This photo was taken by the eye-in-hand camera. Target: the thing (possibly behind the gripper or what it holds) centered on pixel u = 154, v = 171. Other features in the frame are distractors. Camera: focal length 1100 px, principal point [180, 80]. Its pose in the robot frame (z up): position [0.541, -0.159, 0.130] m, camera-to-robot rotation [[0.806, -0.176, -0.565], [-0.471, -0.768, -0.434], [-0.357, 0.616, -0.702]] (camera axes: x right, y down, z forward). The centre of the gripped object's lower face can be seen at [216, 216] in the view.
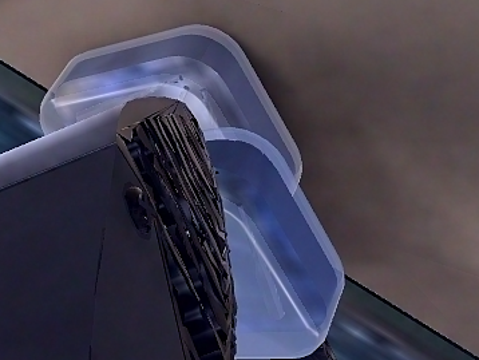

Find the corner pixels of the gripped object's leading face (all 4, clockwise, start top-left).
[74, 145], [265, 115], [361, 288], [176, 297]

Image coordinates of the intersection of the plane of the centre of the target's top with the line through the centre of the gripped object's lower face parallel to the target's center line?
[228, 189]

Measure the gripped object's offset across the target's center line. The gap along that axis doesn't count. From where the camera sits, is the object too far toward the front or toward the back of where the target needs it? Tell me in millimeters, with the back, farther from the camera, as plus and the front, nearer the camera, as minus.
-4.5 mm

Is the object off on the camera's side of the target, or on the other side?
the camera's side

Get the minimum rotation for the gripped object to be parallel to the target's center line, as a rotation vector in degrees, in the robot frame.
[0, 1, 0]

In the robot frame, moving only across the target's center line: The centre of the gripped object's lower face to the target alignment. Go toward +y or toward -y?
+y

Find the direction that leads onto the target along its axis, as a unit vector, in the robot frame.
[0.00, 0.00, -1.00]

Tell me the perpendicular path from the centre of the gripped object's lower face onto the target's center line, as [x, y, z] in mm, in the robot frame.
[-11.3, 5.9, 0.0]

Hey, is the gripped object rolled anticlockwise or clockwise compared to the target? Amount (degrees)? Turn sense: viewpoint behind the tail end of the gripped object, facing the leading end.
clockwise, 1.2°

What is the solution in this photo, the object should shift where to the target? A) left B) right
A

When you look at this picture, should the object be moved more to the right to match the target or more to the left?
left
